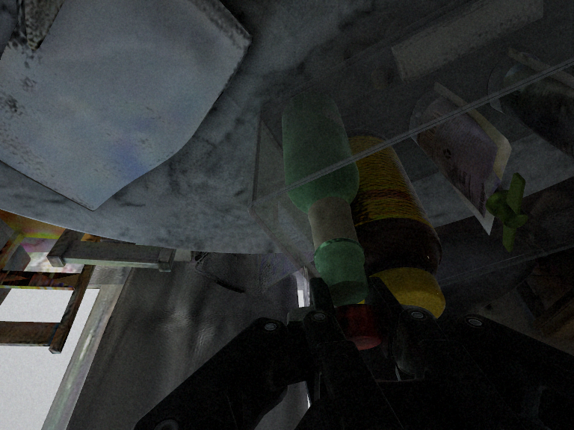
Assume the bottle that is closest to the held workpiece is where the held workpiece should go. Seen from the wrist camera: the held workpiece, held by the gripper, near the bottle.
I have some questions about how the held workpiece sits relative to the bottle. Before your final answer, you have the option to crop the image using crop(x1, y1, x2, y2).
crop(300, 260, 400, 360)
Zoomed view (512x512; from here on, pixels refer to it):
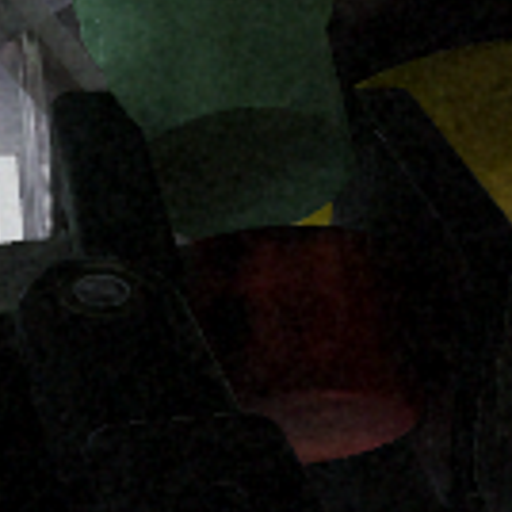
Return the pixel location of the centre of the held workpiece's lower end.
[262, 276]
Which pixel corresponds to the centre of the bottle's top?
[239, 176]
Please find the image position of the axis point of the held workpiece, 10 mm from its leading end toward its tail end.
[281, 391]
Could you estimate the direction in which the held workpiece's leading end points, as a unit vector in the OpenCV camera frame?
[-0.04, -0.79, 0.61]
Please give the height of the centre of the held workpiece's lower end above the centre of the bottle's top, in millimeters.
10 mm
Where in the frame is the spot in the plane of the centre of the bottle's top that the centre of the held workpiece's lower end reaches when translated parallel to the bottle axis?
[241, 175]
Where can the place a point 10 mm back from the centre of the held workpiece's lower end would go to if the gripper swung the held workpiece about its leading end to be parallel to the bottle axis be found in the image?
[284, 383]
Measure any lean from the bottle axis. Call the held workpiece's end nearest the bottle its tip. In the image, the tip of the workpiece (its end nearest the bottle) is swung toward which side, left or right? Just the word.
right
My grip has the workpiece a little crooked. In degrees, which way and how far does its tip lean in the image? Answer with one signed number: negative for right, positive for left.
-2°
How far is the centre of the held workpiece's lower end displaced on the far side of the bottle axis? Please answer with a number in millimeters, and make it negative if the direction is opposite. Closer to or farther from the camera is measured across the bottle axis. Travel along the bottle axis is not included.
0
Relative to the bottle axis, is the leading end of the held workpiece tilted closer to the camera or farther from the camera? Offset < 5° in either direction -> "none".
Closer
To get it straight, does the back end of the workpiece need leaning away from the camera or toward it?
Toward the camera
